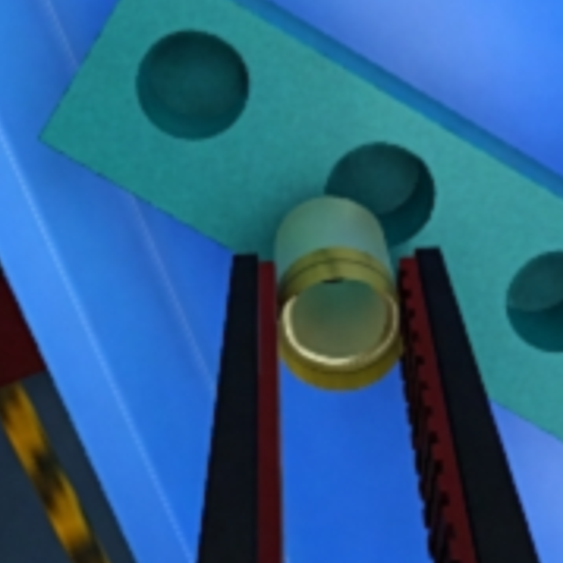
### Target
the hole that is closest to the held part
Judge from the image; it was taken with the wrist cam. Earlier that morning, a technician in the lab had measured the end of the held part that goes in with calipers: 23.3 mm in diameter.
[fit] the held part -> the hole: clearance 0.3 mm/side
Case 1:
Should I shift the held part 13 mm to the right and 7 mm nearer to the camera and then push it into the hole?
Not yet. Swing the held part's tail end 6 degrees nearer to the camera, pivoting on its leading end. Then make that move, and push it straight in.

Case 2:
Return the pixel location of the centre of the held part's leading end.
x=329, y=245

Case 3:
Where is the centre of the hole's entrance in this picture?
x=379, y=195

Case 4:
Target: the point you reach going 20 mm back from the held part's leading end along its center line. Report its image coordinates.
x=336, y=301

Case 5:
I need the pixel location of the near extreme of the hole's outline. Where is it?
x=366, y=143

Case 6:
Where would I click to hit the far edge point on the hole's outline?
x=393, y=246

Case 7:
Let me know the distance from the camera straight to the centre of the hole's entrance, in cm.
17.6 cm

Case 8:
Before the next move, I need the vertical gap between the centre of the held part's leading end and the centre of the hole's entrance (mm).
3

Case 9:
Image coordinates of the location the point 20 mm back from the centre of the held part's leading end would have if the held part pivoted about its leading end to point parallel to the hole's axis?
x=337, y=291

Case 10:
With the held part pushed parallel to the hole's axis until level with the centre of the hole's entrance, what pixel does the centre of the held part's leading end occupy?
x=328, y=239
